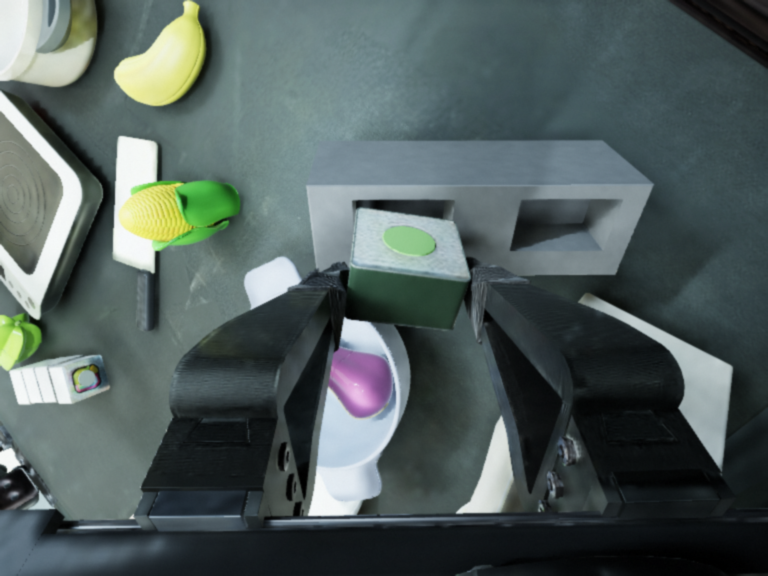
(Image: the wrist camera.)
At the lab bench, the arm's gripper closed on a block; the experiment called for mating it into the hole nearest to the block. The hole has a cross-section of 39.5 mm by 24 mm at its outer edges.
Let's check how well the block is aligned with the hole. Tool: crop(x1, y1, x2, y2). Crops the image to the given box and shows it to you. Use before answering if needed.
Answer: crop(310, 130, 510, 330)
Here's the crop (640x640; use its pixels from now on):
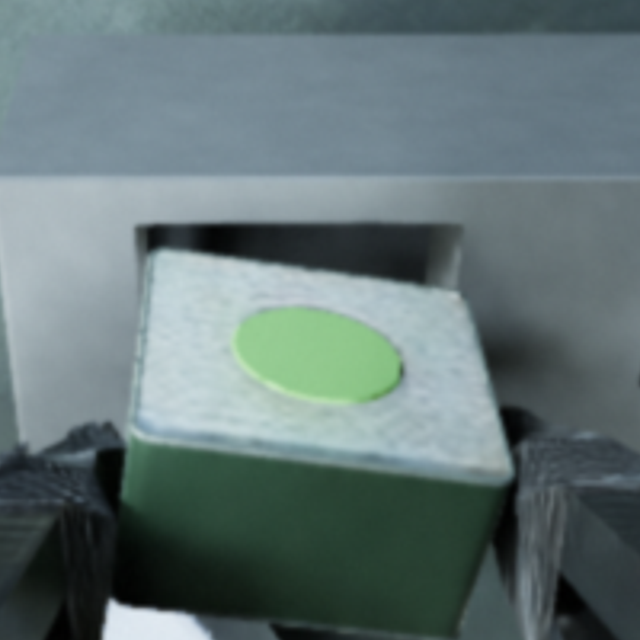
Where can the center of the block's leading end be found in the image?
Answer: (293, 346)
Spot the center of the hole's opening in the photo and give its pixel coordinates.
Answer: (296, 309)
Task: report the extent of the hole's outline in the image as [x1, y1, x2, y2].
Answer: [134, 222, 464, 390]
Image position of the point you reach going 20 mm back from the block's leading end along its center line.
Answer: (299, 441)
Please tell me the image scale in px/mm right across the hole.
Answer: 8.0
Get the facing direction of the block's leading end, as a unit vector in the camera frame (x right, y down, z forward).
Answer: [0.00, -0.61, 0.79]
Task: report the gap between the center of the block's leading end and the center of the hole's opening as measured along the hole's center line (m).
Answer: 0.0080
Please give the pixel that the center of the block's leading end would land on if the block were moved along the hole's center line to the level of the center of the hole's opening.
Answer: (290, 312)
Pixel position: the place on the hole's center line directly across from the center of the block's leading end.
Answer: (299, 343)
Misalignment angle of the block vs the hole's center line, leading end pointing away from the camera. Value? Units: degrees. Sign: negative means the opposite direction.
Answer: +1
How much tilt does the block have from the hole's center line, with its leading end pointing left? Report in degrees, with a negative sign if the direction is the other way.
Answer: -1
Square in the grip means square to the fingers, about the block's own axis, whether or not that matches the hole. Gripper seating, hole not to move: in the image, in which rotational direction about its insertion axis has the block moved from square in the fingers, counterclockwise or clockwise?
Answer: Clockwise
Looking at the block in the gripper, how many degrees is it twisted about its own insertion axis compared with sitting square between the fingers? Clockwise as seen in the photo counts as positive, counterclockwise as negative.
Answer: 9°
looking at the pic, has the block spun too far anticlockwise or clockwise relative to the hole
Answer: clockwise
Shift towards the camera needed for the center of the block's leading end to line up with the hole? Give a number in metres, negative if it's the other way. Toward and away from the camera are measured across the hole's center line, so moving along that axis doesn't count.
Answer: +0.0003
